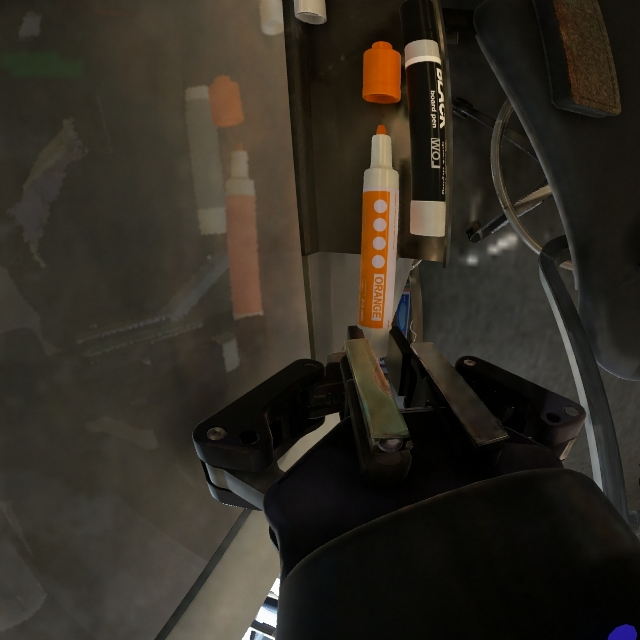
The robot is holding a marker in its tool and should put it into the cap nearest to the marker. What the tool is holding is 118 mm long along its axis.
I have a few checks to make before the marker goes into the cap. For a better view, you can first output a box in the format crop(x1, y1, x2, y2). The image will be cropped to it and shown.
crop(310, 80, 430, 200)
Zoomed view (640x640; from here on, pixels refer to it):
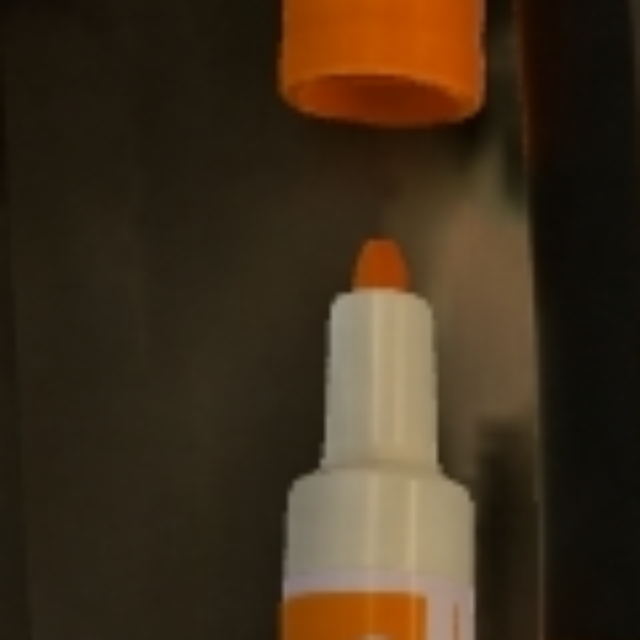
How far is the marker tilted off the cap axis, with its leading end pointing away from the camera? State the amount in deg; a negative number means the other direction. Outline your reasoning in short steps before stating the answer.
If it were straight, the marker would be seen about 79° from end-on
It's seen about 68° from end-on
Its back end leans 79 - 68 = 11° nearer to the camera, so its leading end points further from the camera
=> +11
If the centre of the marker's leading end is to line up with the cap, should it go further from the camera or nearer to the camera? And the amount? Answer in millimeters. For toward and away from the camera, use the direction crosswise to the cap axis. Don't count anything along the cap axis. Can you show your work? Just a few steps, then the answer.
Leading end at (381, 242), cap at (380, 100)
Gap along the axis ≈ 12.4 mm
Pushed straight in, it lands at (385, 120)
Its miss has a component of 19.7 px further from the camera
Scale that way ≈ 2.8 px/mm
Offset = 19.7 / 2.8 = 7.0 mm
=> Nearer, 7.0 mm
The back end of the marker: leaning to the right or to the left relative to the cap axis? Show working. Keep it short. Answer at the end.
Leading end at (381, 242)
30 mm back along its center line: (379, 543)
If it were straight, that would be at (367, 549)
The difference has a component of 11.5 px to the right
At about 10.88 px/mm, that's 11.5 / 10.88 = 1.1 mm
Its back end leans asin(1.1 / 30) = 2° that way, so its leading end points to the left
=> Right
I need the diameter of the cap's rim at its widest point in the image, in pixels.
156 px
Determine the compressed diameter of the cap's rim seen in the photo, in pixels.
41 px
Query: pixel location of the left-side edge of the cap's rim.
(300, 96)
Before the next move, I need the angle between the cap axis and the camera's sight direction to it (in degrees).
74°
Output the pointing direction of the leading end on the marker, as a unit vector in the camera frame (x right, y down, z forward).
[0.03, -0.97, -0.24]
